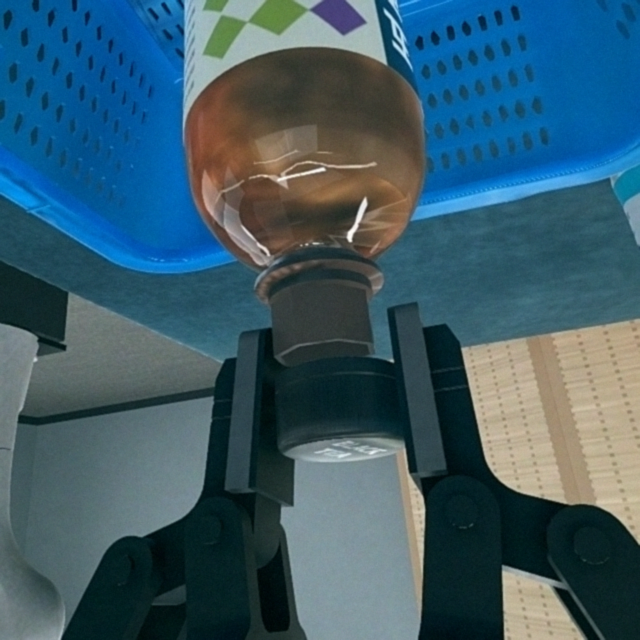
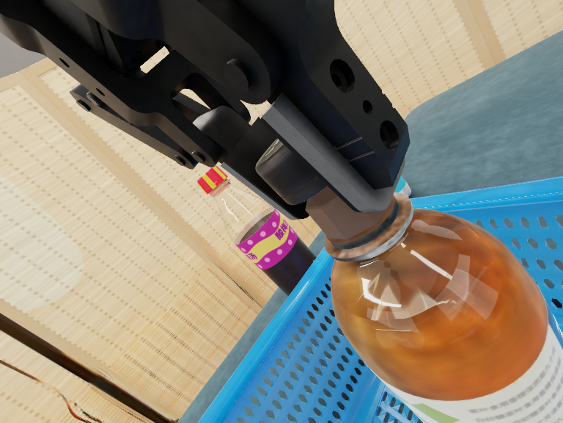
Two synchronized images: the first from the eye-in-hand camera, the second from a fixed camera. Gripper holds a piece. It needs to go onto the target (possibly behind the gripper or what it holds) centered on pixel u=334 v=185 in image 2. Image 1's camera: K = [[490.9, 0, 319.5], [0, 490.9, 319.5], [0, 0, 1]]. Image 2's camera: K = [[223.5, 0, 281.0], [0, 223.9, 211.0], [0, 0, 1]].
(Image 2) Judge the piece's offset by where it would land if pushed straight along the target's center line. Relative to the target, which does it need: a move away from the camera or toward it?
toward
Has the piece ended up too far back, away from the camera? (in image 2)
Yes
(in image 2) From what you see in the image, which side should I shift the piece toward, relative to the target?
The right
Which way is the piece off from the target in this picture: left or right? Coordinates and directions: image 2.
left
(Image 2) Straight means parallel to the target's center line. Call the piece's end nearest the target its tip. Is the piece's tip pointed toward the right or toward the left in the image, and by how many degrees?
Toward the right, 5°
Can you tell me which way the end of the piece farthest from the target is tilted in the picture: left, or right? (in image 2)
Left
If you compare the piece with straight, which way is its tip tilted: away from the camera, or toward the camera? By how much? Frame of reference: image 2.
Away from the camera, 4 degrees
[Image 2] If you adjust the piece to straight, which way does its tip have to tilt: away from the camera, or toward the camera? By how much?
Toward the camera, 4 degrees
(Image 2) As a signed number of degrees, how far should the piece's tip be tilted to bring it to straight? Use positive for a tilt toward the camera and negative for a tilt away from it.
+4°
